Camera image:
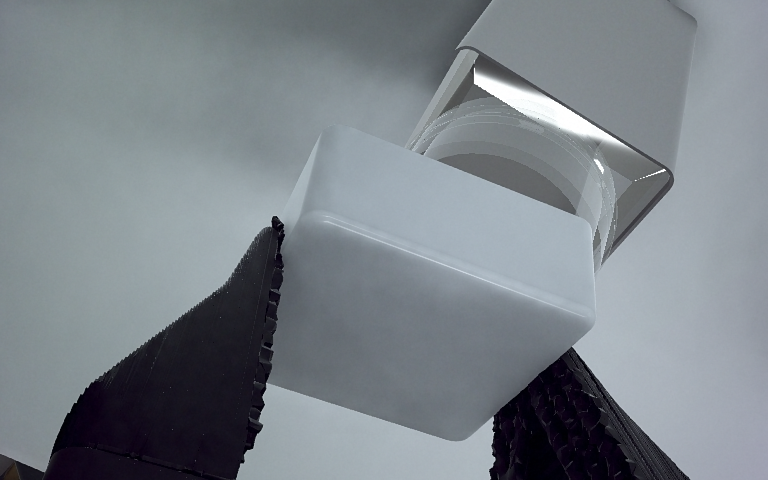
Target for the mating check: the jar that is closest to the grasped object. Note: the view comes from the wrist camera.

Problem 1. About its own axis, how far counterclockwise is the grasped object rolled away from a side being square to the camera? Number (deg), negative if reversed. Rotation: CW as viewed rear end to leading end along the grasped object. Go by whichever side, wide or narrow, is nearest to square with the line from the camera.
-19
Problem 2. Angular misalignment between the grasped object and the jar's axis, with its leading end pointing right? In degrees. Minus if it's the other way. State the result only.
-16
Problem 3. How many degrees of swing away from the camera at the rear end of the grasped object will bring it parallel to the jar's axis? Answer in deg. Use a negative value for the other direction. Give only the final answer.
-9
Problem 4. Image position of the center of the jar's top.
[485, 242]
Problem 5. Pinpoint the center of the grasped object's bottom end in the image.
[408, 257]
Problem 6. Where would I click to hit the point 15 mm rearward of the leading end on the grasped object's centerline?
[401, 311]
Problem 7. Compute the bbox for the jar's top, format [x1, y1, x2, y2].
[379, 141, 601, 331]
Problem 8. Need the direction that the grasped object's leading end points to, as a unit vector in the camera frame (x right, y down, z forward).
[0.12, -0.75, 0.66]
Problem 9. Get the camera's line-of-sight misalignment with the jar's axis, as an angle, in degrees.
37
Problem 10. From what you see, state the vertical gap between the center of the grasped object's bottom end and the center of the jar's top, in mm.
12.5
